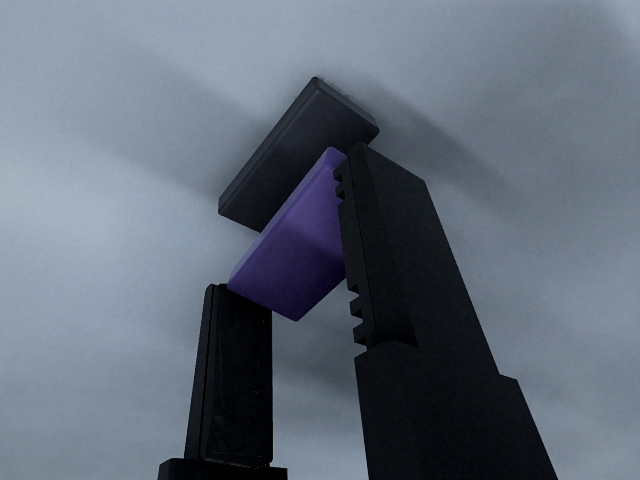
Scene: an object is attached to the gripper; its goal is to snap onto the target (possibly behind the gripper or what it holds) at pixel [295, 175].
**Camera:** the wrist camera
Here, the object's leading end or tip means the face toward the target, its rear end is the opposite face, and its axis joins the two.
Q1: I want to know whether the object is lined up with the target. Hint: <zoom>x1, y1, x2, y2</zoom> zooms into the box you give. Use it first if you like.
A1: <zoom>120, 50, 480, 410</zoom>
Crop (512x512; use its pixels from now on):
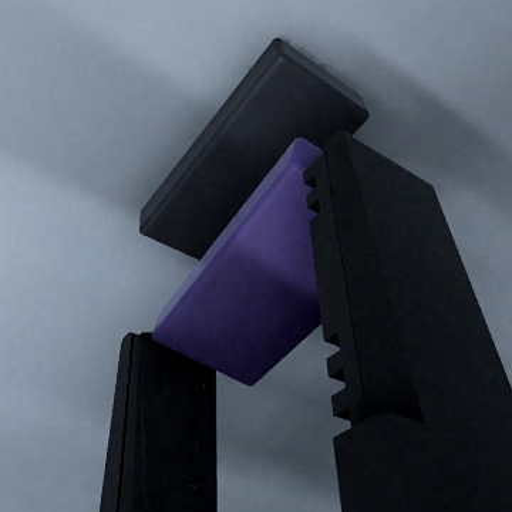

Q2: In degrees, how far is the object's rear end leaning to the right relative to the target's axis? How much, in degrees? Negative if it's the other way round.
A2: -14

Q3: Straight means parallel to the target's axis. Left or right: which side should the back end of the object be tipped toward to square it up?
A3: Right
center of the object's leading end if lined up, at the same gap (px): [260, 261]
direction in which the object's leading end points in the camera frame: [0.12, -0.68, 0.72]
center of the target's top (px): [249, 178]
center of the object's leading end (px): [274, 264]
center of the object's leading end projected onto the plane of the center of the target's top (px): [261, 181]

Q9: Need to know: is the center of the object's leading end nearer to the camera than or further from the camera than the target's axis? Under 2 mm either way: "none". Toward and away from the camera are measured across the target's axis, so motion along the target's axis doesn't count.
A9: none

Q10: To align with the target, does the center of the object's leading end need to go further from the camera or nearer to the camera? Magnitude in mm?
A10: nearer, 1.0 mm

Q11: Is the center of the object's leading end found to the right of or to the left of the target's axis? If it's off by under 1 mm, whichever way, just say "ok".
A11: right

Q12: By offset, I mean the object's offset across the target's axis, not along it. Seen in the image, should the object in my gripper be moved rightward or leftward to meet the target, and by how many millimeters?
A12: Leftward, 2.1 mm
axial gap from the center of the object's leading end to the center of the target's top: 21.0 mm

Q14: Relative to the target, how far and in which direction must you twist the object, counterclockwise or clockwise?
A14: Twist it 6° clockwise.

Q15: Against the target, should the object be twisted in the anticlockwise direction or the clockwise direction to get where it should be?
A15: clockwise
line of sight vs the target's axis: 37 degrees

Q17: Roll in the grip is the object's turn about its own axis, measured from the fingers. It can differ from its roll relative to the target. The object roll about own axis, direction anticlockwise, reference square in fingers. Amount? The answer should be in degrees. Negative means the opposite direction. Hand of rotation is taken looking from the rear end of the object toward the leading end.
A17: 6

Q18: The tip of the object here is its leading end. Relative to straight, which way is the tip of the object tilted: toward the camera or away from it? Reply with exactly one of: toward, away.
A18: away
